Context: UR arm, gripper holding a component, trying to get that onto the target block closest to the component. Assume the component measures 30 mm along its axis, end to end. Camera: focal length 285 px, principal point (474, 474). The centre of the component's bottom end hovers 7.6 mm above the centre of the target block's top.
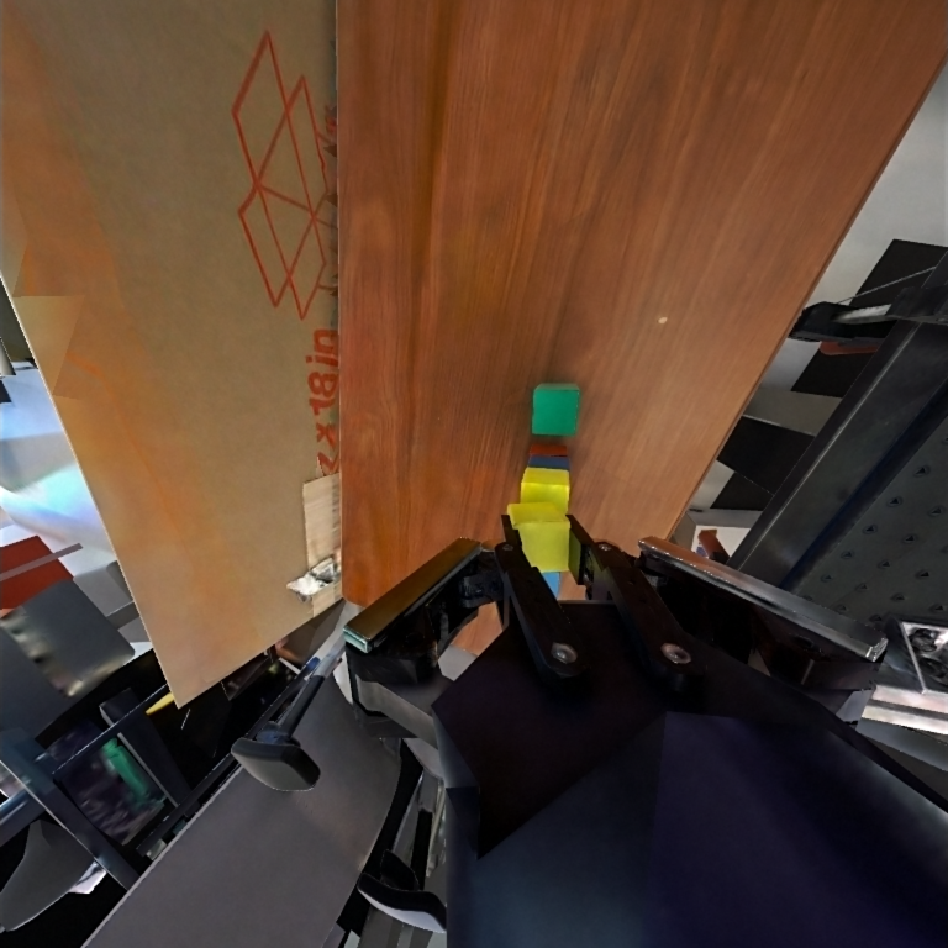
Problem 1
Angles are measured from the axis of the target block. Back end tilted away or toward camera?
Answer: toward

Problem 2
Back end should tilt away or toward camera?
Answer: away

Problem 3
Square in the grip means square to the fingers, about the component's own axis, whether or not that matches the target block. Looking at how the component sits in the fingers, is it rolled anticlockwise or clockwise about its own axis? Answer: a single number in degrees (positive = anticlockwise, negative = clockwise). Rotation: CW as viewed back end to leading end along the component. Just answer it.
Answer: 3

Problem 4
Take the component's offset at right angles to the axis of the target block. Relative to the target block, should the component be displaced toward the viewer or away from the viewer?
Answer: Away from the viewer

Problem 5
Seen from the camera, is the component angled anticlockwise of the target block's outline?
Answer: Yes

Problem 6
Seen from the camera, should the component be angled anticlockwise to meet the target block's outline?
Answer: No
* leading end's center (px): (531, 524)
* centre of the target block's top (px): (541, 527)
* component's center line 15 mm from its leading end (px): (536, 535)
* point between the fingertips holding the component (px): (535, 529)
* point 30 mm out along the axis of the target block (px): (537, 556)
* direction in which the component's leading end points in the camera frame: [0.01, -0.22, 0.97]
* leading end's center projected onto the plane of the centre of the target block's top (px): (533, 518)
